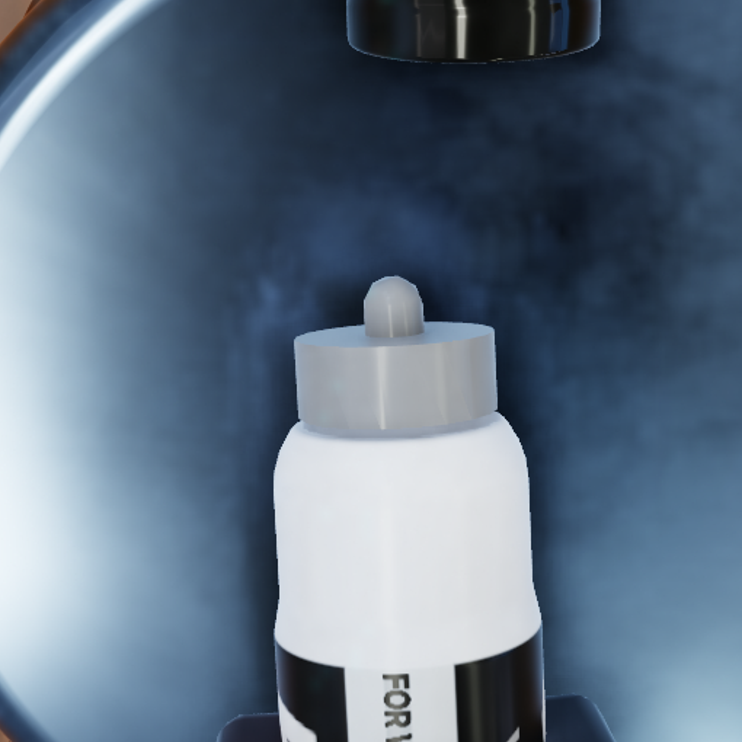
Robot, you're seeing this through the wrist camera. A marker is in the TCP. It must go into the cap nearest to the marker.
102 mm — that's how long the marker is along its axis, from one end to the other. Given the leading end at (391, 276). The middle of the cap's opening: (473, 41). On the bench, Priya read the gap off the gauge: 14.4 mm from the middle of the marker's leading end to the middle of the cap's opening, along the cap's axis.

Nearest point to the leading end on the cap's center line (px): (474, 261)
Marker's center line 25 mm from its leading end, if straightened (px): (401, 612)
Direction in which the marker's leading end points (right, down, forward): [-0.05, -0.99, -0.11]

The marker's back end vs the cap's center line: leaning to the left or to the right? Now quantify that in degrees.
Right, 2°

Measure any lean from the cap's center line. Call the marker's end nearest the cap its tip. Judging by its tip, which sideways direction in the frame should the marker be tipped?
Right

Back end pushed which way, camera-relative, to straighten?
Away from the camera.

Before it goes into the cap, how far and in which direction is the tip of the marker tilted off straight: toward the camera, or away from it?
15° away from the camera
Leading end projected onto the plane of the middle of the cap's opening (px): (385, 50)

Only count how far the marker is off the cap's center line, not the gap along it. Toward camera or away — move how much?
2.7 mm away from the camera.
